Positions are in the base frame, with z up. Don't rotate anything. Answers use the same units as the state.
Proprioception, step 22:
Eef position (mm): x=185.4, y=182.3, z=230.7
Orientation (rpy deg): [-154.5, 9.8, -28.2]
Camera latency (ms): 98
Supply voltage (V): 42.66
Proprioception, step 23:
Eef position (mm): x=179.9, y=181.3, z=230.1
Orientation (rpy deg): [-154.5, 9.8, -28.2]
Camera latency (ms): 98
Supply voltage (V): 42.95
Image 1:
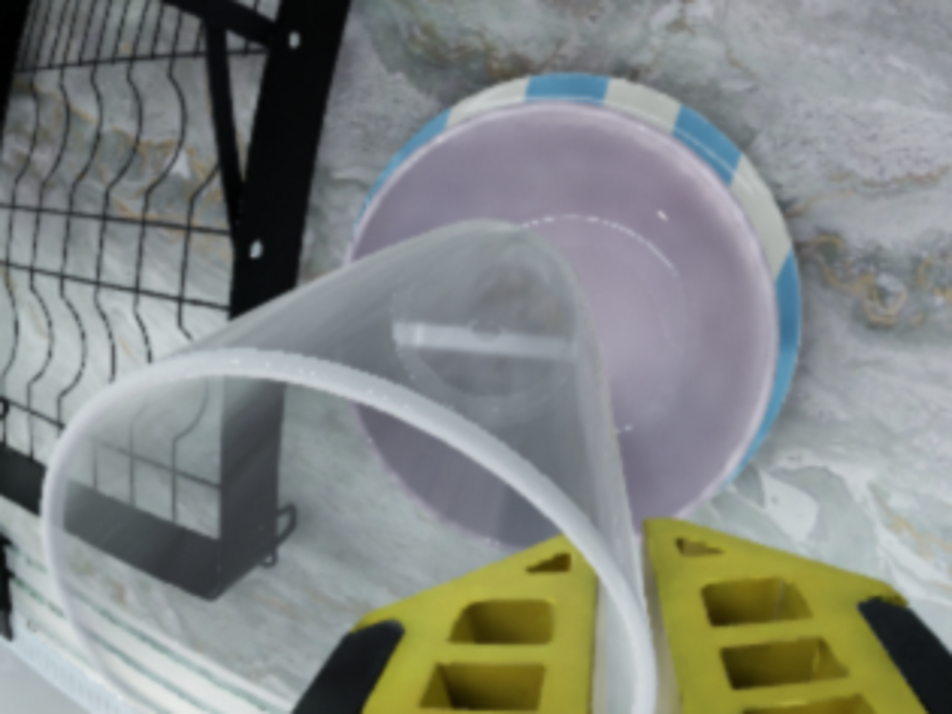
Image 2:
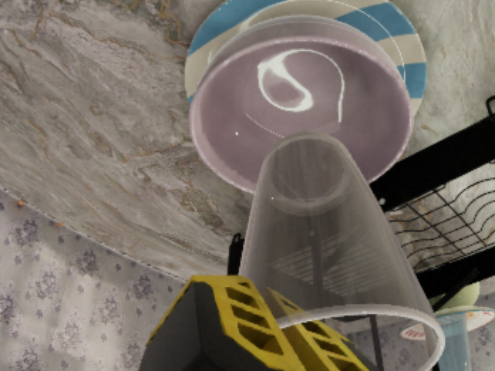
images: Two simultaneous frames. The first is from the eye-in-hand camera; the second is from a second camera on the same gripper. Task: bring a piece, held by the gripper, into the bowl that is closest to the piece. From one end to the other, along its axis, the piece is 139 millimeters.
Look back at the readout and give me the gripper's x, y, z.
x=179.9, y=181.3, z=230.1
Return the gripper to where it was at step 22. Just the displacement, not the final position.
x=5.5, y=1.0, z=0.6
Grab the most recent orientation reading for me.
[-154.5, 9.8, -28.2]
